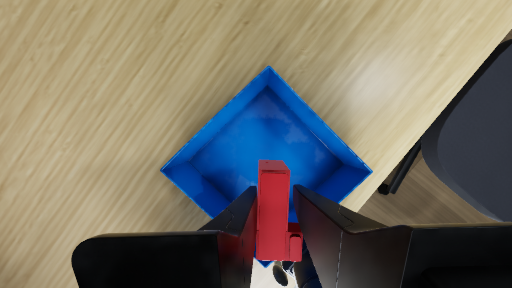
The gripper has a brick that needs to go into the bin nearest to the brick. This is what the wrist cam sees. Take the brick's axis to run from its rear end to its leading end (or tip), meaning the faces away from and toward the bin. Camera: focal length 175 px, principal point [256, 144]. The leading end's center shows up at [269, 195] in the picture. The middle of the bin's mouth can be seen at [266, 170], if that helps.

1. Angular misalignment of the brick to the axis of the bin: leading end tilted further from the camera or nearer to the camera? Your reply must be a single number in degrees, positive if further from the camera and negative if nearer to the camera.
-1
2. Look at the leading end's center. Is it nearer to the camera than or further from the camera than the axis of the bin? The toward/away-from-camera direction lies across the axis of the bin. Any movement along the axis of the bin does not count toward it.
further
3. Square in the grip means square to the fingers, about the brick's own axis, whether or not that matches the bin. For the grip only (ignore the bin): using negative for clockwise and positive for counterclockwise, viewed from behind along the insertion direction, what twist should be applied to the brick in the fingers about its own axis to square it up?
3°
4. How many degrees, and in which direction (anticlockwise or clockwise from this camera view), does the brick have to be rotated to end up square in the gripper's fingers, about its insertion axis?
3°, anticlockwise
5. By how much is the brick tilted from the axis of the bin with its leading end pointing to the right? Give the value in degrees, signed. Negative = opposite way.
+1
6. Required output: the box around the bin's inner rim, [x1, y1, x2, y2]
[162, 63, 370, 269]
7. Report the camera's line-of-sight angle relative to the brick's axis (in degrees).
21
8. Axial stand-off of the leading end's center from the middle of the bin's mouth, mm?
Hard to tell from nearly end-on: probably 8 to 22 mm. A look from the side would settle it.
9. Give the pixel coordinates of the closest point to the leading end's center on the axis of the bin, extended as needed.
[267, 174]
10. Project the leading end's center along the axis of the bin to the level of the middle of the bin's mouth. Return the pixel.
[268, 189]
